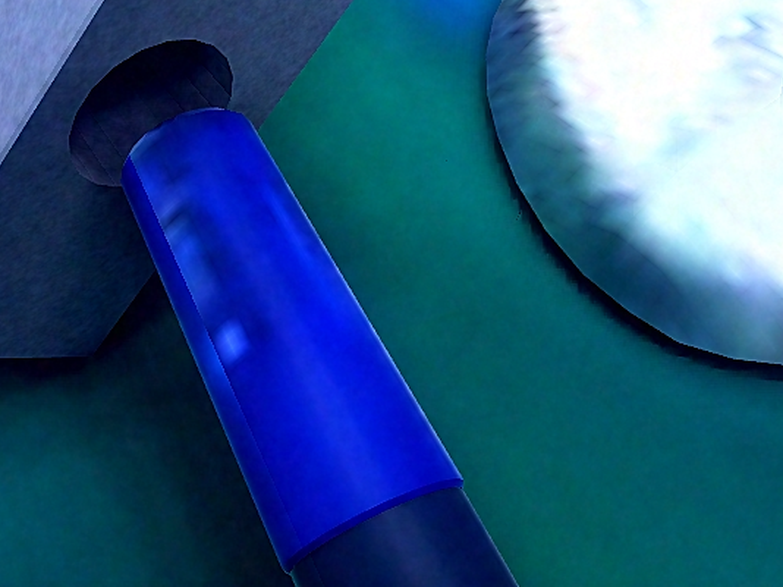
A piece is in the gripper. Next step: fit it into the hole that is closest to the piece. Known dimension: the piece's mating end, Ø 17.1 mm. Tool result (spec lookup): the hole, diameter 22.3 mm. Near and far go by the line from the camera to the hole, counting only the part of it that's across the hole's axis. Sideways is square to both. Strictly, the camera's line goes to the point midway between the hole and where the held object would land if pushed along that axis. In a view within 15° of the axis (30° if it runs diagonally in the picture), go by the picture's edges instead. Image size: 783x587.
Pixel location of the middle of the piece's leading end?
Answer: [183, 149]
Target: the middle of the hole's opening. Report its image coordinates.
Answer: [153, 116]
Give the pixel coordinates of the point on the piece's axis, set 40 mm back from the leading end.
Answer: [361, 503]
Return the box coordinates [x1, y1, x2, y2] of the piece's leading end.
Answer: [117, 101, 248, 193]
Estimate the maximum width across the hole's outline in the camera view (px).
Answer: 186 px
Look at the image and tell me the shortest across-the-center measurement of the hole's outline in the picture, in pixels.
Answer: 115 px
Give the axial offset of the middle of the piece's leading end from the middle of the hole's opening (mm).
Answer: 6.6 mm
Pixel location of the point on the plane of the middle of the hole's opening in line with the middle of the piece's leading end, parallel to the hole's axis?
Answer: [156, 113]
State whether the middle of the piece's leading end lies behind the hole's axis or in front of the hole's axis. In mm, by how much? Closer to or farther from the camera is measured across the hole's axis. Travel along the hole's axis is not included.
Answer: In front, 0.1 mm
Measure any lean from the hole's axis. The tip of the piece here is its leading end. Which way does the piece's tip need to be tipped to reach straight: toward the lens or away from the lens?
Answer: Away from the lens, by 4°.
